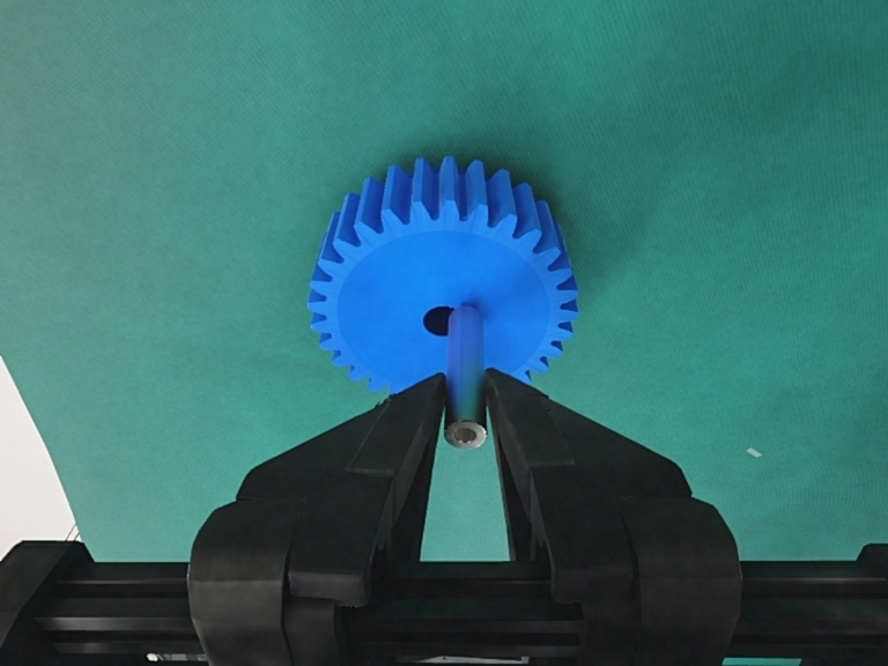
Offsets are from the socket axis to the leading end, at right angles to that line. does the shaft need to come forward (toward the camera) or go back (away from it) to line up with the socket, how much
back, 4.4 mm
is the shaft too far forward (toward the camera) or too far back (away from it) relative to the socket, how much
too far forward, 4.4 mm
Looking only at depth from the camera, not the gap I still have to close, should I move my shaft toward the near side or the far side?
Toward the far side.
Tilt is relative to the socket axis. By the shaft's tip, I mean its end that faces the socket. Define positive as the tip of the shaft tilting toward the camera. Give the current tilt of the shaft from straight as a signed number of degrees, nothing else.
-5
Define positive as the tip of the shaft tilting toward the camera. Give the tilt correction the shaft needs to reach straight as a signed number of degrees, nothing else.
5
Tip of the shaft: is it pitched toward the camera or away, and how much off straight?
Away, 5°
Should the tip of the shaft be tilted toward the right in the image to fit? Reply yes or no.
no
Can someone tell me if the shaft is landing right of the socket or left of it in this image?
It's landing right of it.
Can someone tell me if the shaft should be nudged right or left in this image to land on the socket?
It should be nudged left.
